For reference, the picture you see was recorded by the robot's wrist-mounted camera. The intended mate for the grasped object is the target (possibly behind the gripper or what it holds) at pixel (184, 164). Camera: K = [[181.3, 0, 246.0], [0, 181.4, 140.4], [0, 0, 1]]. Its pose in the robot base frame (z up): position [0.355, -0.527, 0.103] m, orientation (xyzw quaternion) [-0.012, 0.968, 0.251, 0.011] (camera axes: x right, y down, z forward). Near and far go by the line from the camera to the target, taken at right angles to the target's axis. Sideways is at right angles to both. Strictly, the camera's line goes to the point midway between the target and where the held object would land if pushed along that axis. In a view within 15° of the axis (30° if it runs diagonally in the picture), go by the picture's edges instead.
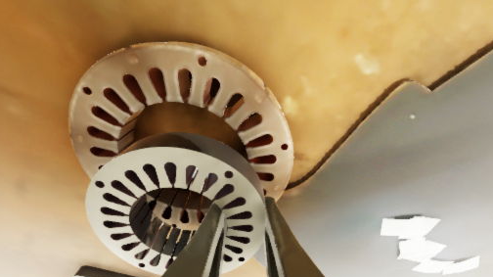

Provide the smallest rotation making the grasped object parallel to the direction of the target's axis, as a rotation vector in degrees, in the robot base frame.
[-4, 2, 0]
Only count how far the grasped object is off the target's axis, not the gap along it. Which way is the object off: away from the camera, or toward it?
away
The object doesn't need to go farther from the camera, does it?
No, it doesn't.
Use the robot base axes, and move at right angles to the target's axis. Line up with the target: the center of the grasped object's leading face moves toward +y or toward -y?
-y
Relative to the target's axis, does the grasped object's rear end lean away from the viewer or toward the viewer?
Toward
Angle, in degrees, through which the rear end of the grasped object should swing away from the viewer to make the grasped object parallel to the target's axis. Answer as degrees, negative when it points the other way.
5
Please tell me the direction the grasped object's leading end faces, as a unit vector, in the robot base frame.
[0.03, 0.08, -1.00]
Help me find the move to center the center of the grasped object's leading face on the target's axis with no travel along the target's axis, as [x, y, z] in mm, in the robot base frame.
[4.4, -16.7, 0.0]
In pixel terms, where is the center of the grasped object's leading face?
[189, 201]
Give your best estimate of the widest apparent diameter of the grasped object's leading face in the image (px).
155
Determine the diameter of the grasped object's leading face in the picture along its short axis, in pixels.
117
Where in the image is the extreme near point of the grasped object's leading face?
[219, 140]
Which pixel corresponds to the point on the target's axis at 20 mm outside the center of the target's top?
[171, 188]
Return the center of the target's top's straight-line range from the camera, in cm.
11.6 cm
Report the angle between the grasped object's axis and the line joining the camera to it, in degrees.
46
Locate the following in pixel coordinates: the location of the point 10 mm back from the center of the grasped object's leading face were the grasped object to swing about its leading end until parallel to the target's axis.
[183, 215]
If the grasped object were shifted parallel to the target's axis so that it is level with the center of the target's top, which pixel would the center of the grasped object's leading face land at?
[195, 185]
